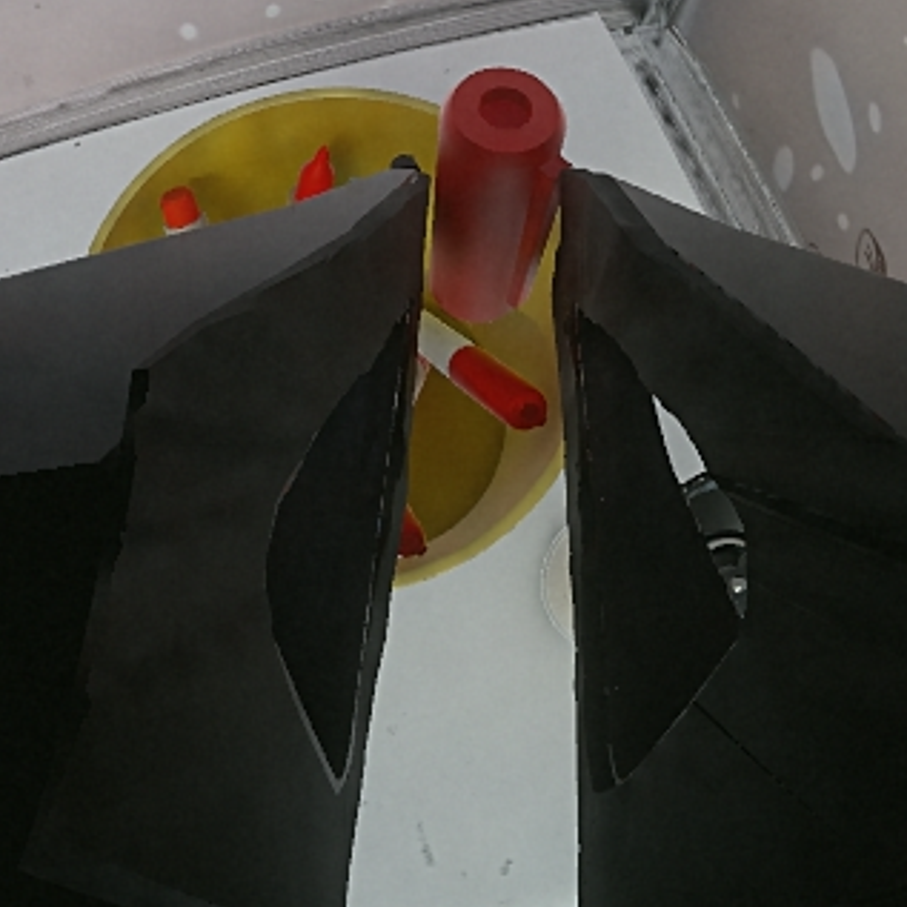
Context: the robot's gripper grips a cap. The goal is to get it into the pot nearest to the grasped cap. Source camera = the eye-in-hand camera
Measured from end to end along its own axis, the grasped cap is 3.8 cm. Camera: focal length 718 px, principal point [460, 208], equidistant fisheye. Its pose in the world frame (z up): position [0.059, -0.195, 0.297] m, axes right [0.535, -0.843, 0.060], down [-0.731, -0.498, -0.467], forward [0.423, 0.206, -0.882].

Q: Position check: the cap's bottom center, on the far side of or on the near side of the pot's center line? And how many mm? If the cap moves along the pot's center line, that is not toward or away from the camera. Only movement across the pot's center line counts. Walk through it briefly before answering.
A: Bottom at [476, 279], pot at [324, 311]
Gap along the axis ≈ 52.0 mm
Pushed straight in, it lands at [456, 374]
Its miss has a component of 76.4 px to the near side
Scale that way ≈ 4.55 px/mm
Offset = 76.4 / 4.55 = 16.8 mm
=> Near side, 16.8 mm
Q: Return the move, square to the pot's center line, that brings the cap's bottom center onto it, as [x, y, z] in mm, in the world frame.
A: [-4.1, 30.7, 0.0]
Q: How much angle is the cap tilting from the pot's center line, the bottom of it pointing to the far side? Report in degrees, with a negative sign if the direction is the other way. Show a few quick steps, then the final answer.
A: If it were straight, the cap would be seen about 23° from end-on
It's seen about 25° from end-on
Its tail end leans 25 - 23 = 2° to the far side, so its bottom points to the near side
=> -2
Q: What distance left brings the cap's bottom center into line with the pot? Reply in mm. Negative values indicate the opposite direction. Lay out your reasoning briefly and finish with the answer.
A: Bottom at [476, 279], pot at [324, 311]
Gap along the axis ≈ 52.0 mm
Pushed straight in, it lands at [456, 374]
Its miss has a component of 124.2 px right
Scale that way ≈ 4.77 px/mm
Offset = 124.2 / 4.77 = 26.0 mm
=> 26.0
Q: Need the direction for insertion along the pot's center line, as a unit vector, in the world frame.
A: [0.00, 0.00, -1.00]
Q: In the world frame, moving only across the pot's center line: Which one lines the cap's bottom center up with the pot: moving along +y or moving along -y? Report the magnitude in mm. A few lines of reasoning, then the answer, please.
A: Move right ≈ -26.0 mm, along [0.65, -0.76, 0.00]
Move to the far side ≈ 16.8 mm, along [0.76, 0.65, 0.00]
y: -26.0 × -0.76 + 16.8 × 0.65 = 30.7 mm
=> +y, 30.7 mm
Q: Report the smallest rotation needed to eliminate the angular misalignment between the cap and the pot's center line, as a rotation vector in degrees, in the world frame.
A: [2, -2, 0]
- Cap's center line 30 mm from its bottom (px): [497, 156]
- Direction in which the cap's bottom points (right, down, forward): [-0.05, 0.51, 0.86]
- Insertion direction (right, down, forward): [-0.06, 0.47, 0.88]
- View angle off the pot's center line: 21°
